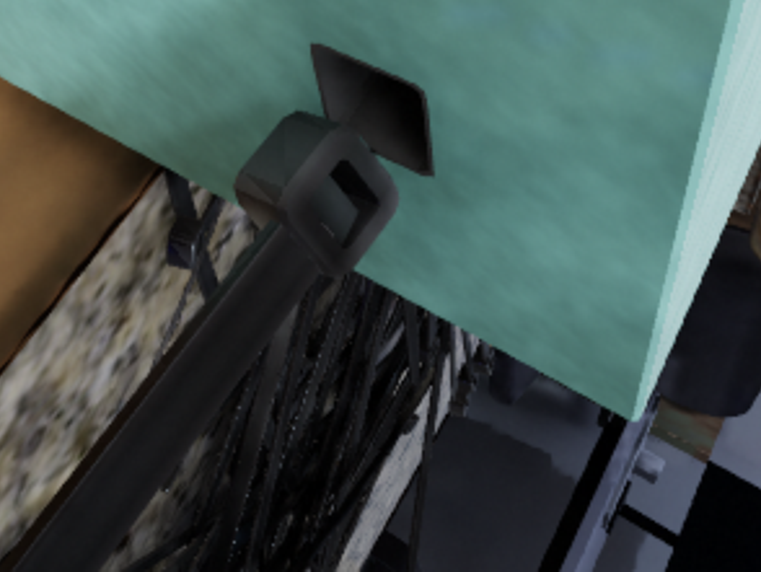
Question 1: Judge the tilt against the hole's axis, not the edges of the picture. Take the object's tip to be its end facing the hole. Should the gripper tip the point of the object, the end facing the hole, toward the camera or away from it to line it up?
Away from it
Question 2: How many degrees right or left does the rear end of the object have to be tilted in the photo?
3° right.
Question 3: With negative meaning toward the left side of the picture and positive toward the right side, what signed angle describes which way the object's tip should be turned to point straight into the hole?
-3°
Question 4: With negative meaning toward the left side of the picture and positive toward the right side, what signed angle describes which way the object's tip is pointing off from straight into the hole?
+3°
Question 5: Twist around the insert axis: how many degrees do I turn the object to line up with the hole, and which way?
27°, clockwise
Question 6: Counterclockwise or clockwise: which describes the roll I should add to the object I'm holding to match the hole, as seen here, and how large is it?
Clockwise, 27°.
